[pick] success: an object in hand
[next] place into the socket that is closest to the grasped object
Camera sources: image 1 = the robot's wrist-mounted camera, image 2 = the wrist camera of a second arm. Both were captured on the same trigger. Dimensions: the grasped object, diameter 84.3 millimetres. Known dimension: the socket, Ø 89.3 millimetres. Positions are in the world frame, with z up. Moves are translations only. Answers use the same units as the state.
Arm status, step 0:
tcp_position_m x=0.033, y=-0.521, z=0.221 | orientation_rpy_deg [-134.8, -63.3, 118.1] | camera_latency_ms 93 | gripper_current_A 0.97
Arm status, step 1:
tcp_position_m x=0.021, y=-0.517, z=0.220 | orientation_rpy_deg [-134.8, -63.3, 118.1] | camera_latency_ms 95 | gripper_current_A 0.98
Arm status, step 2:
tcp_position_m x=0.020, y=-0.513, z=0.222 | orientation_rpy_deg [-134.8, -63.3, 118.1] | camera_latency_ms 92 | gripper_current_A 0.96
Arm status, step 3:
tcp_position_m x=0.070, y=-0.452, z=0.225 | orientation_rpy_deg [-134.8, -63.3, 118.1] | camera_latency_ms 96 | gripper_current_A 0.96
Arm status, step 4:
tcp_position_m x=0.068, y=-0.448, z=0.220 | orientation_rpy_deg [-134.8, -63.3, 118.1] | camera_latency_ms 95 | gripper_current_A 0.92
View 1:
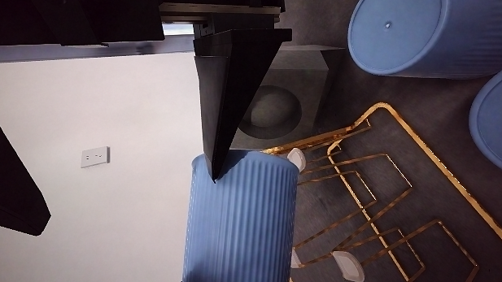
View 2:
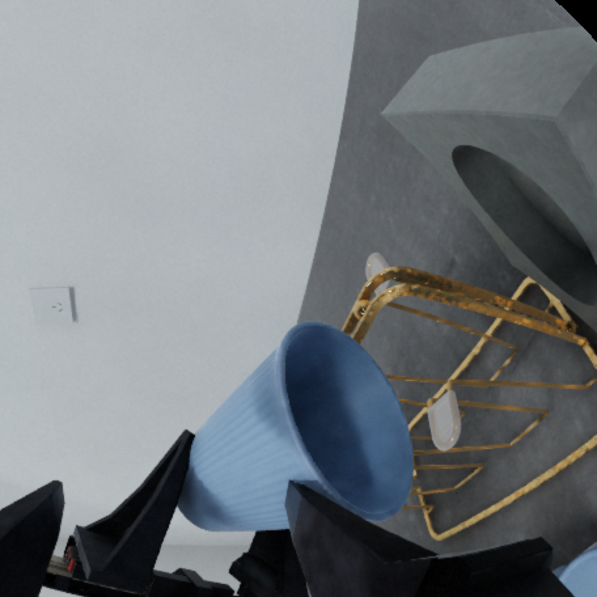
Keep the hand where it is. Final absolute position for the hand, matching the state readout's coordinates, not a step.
x=0.068, y=-0.448, z=0.220
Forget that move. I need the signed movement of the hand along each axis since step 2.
x=0.048, y=0.065, z=-0.002
